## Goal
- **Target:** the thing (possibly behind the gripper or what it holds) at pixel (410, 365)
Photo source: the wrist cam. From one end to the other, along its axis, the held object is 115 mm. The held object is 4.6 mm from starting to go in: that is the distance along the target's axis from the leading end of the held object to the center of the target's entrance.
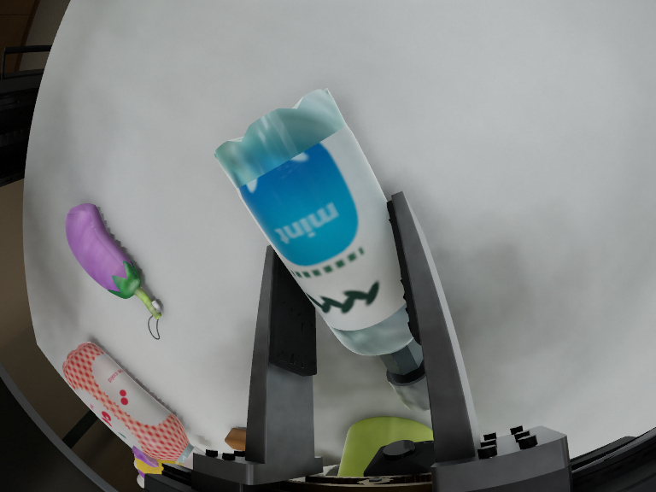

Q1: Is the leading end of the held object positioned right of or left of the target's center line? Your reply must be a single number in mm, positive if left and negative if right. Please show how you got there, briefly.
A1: Leading end at (405, 358), target at (410, 365)
Gap along the axis ≈ 4.6 mm
Pushed straight in, it lands at (408, 364)
Its miss has a component of 0.4 px left
Scale that way ≈ 2.12 px/mm
Offset = 0.4 / 2.12 = 0.2 mm
So: 0.2
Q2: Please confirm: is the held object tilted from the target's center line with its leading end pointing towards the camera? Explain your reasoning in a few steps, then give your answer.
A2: If it were straight, the held object would be seen about 50° from end-on
It's seen about 42° from end-on
Its back end leans 50 - 42 = 8° towards the camera, so its leading end points away from the camera
So: no
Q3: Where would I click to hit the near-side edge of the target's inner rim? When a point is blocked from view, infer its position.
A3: (417, 379)
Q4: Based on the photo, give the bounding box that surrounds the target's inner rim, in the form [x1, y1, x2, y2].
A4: [389, 349, 431, 383]
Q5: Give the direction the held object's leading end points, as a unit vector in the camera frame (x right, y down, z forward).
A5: [0.47, 0.80, 0.38]
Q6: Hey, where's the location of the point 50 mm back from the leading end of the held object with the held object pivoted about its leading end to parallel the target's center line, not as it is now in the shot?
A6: (356, 272)
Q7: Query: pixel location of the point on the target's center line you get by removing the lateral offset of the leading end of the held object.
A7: (406, 359)
